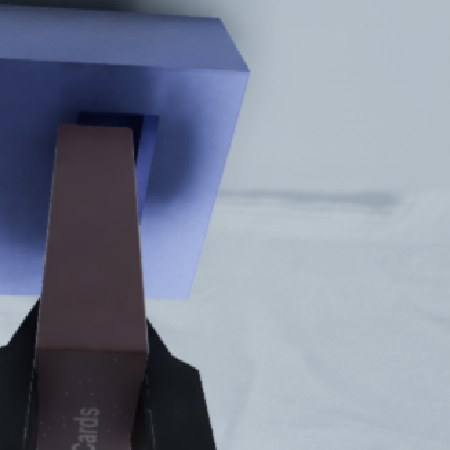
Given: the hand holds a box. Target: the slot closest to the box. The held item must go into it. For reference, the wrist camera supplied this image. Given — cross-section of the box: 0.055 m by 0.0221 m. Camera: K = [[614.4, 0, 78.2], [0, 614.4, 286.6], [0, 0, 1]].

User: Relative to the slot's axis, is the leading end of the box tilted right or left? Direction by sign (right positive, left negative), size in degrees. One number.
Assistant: 3.9
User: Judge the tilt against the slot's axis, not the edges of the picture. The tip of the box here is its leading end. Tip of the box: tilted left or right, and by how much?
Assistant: Right by 3.9°
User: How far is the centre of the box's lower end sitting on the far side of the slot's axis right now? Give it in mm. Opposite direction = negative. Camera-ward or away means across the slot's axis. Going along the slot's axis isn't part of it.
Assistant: -3.6
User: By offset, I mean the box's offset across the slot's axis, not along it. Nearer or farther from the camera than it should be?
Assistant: nearer
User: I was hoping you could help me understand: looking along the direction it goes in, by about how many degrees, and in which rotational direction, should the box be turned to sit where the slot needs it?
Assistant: 1.7° clockwise
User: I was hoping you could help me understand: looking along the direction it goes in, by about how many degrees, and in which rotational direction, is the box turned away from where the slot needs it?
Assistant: 1.7° counterclockwise
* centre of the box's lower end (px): (90, 201)
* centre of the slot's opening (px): (109, 191)
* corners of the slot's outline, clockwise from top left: (78, 110), (159, 114), (134, 257), (66, 255)
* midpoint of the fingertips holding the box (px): (87, 307)
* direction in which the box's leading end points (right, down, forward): [0.03, -0.68, 0.73]
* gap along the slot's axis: 9.3 mm
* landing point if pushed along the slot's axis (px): (88, 185)
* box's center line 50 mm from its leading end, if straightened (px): (100, 309)
